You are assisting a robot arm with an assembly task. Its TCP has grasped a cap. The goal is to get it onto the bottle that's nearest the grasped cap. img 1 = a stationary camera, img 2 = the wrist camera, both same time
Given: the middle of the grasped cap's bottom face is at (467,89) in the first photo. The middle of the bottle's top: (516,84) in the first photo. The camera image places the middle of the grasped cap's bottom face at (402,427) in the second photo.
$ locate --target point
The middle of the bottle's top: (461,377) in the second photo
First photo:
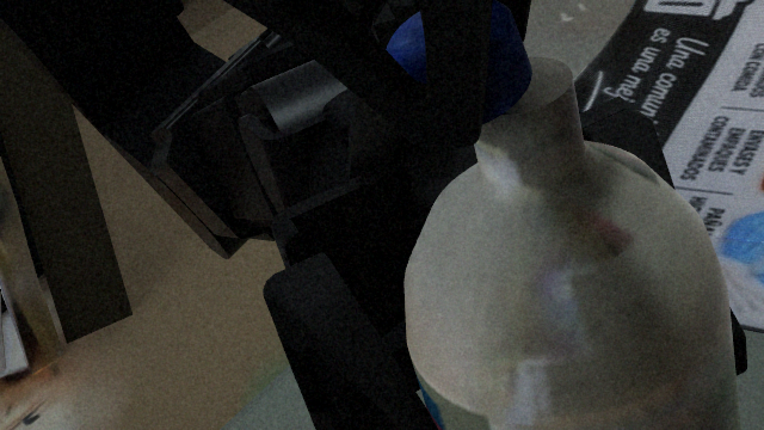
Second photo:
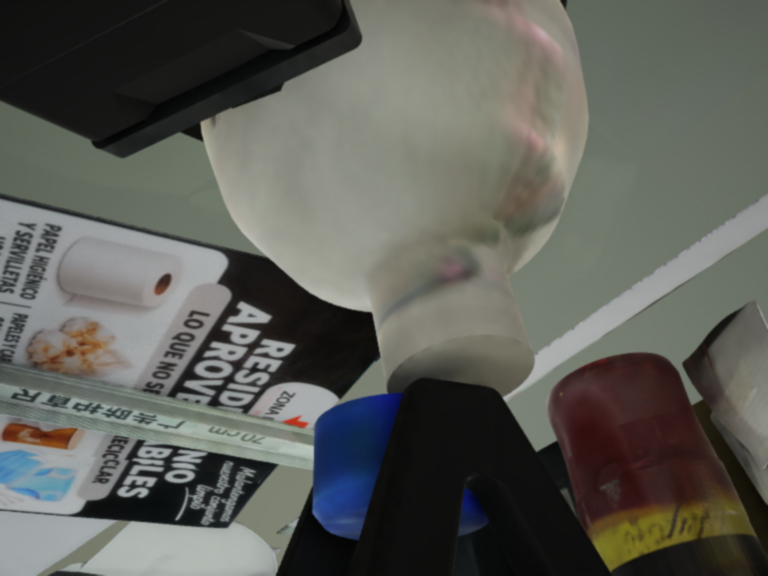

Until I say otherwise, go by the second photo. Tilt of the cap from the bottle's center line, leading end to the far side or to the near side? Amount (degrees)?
near side, 5°
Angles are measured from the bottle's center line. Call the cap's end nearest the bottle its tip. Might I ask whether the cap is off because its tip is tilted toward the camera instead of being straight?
Yes
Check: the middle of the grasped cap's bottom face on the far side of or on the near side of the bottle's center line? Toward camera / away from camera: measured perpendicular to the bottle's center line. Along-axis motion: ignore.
far side
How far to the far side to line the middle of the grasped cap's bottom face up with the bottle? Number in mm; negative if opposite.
-3.8
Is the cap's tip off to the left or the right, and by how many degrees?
The right, 9°
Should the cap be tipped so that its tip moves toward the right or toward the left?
Its tip should move toward the left.
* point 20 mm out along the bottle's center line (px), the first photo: (500,1)
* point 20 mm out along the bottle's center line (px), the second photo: (492,495)
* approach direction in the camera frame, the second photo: [-0.16, -0.79, 0.60]
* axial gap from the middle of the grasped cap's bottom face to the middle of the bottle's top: 4.5 mm
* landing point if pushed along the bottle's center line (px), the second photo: (397,403)
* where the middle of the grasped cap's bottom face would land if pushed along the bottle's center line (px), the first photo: (472,107)
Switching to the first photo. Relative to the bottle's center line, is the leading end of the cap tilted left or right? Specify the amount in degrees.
right, 8°
